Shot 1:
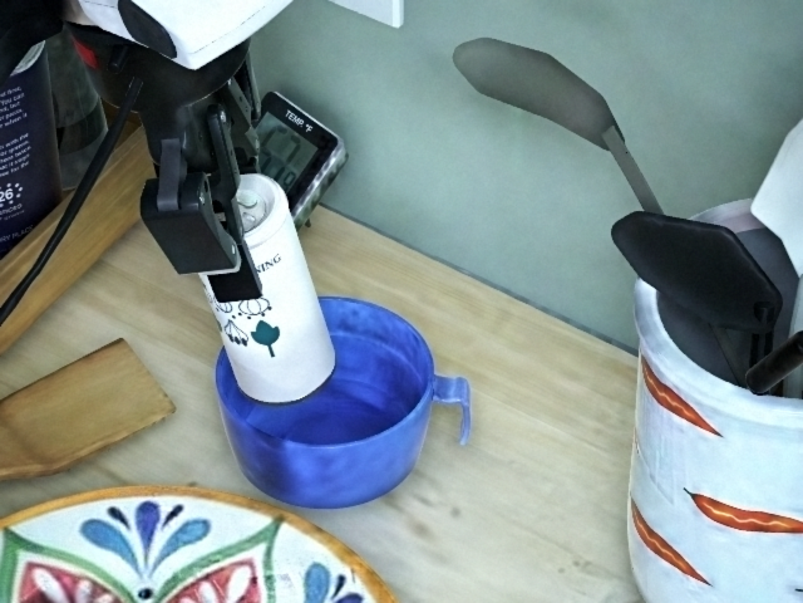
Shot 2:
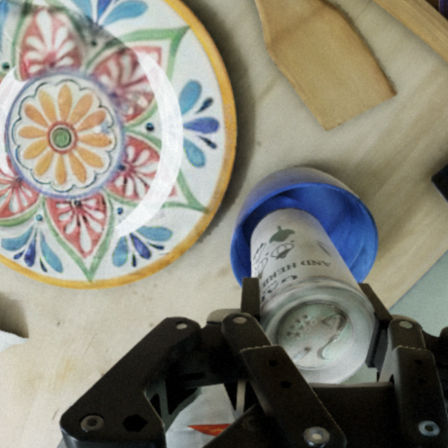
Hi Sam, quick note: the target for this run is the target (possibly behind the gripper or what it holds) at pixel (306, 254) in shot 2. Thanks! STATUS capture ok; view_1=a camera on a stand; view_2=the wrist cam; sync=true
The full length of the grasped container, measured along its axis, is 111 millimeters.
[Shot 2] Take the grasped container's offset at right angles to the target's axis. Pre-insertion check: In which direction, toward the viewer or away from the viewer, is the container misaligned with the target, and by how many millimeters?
Toward the viewer, 21.8 mm
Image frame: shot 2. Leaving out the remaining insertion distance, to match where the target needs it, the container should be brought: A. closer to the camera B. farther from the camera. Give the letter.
B
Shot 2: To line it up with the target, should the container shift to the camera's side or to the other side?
the other side
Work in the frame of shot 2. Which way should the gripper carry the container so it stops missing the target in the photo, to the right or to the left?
It should carry it to the right.
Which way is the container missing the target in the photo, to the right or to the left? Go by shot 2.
It's missing it to the left.
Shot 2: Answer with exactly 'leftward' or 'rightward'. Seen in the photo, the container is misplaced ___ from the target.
leftward
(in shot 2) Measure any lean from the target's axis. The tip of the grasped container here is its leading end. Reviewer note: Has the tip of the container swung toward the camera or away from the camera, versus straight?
The tip has swung 11.1° away from the camera.
